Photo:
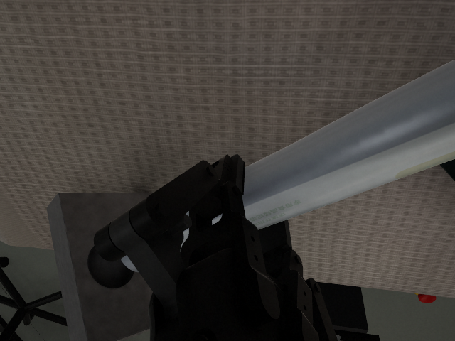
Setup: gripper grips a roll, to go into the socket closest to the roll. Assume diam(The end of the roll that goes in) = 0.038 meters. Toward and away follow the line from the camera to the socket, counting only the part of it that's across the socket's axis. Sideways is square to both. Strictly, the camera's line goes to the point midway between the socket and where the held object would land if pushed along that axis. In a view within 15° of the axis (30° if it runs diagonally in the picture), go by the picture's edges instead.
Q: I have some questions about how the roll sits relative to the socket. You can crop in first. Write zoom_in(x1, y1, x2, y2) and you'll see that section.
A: zoom_in(70, 190, 190, 310)
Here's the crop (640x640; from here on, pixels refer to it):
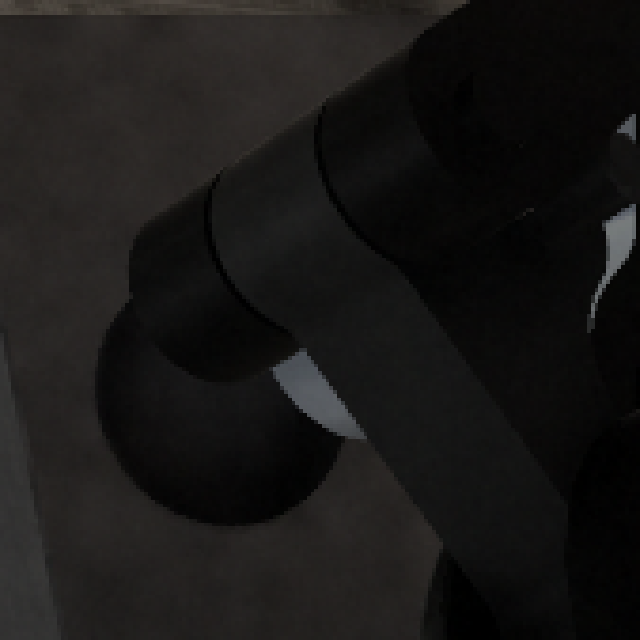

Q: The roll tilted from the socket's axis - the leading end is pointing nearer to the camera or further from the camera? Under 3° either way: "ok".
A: ok

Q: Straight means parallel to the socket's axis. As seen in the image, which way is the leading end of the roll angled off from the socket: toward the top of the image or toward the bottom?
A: top

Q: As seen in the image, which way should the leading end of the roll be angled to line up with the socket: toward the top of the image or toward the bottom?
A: bottom

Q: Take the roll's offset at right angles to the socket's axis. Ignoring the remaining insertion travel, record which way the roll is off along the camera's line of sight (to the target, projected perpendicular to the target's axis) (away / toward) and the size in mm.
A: Away, 13.4 mm

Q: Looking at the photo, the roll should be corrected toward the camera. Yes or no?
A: Yes
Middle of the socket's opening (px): (227, 391)
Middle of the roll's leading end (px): (361, 311)
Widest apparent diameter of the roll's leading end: 258 px
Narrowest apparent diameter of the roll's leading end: 210 px
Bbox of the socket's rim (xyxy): [96, 266, 347, 525]
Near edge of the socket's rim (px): (124, 472)
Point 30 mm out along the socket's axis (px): (328, 310)
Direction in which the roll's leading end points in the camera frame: [-0.75, 0.39, 0.54]
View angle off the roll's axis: 38°
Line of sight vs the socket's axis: 33°
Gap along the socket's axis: 17.8 mm
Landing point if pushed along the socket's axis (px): (302, 357)
